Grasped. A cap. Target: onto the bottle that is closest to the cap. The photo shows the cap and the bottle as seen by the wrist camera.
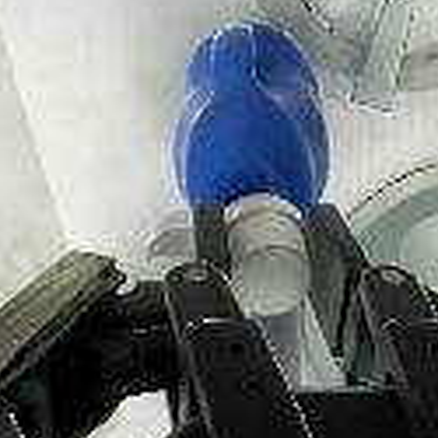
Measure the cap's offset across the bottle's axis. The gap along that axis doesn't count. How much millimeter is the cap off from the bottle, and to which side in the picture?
3.2 mm to the right
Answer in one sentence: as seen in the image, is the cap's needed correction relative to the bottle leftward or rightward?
Its needed correction is leftward.
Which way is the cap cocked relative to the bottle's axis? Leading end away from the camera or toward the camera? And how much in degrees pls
Away, 2 degrees
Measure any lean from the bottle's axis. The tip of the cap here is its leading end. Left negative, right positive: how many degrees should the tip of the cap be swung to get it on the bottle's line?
8°
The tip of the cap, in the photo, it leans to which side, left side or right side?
left
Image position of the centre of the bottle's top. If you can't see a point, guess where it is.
(248, 215)
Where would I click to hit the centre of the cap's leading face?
(258, 237)
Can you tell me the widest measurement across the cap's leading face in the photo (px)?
95 px
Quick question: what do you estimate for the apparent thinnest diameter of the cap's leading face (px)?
85 px
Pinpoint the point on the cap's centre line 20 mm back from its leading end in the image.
(269, 274)
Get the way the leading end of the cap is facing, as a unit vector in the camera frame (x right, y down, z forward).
[0.05, -0.46, 0.89]
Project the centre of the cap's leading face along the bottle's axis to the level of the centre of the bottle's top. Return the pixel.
(259, 214)
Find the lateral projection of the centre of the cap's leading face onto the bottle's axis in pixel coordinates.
(246, 239)
